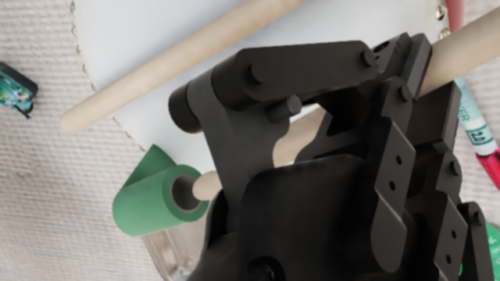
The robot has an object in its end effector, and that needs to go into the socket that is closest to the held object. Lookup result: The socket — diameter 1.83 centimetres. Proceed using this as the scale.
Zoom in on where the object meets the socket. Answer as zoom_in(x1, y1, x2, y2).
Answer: zoom_in(130, 140, 230, 240)
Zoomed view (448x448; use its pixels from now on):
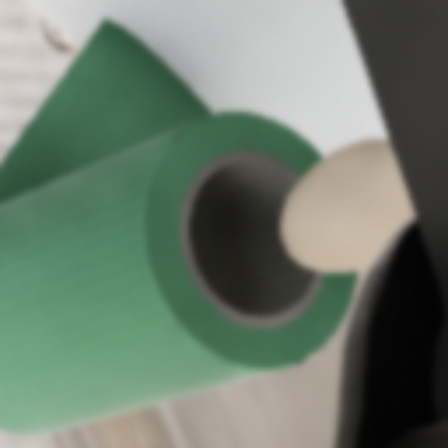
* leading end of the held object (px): (295, 241)
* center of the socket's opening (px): (255, 238)
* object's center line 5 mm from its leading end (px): (327, 224)
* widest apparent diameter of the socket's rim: 158 px
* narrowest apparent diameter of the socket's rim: 126 px
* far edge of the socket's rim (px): (314, 218)
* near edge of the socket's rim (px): (193, 259)
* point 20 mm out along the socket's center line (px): (361, 201)
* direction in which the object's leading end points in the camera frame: [-0.75, 0.43, 0.50]
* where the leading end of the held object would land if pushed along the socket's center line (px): (249, 257)

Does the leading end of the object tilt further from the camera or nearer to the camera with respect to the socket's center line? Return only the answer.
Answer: nearer

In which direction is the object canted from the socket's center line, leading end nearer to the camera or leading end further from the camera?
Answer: nearer

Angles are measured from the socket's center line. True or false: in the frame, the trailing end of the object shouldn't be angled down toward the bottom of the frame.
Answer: False

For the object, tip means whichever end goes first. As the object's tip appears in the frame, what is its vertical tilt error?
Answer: Tip tilted down

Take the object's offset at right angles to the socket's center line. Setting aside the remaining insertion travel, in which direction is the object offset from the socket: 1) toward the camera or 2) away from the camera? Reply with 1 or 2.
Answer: 1

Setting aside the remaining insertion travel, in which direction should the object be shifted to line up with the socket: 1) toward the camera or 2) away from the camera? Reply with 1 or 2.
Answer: 2
